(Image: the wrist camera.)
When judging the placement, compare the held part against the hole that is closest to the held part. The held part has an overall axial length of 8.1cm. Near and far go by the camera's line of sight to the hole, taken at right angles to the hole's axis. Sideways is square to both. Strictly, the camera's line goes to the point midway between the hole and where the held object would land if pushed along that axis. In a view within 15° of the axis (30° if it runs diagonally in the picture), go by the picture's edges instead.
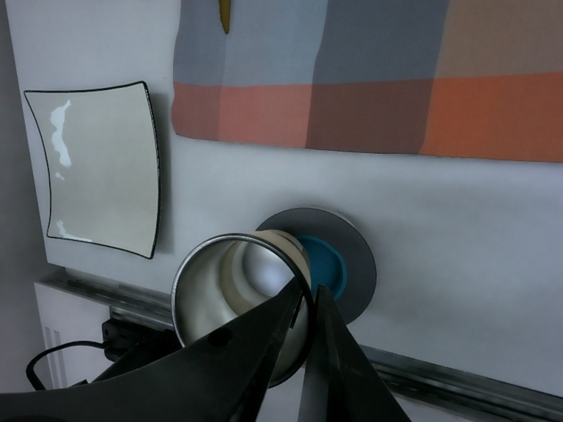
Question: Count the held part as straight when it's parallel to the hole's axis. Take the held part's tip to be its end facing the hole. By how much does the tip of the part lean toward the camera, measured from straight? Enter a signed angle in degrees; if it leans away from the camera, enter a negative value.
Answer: -8°
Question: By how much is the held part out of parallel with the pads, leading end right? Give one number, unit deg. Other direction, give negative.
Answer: -3
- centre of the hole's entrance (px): (304, 272)
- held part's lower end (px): (274, 263)
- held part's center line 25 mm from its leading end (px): (267, 272)
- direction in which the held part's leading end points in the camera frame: [0.20, 0.01, 0.98]
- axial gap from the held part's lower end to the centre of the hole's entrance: 5.3 mm
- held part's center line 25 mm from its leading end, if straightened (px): (265, 276)
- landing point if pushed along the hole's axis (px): (275, 261)
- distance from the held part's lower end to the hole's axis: 30.3 mm
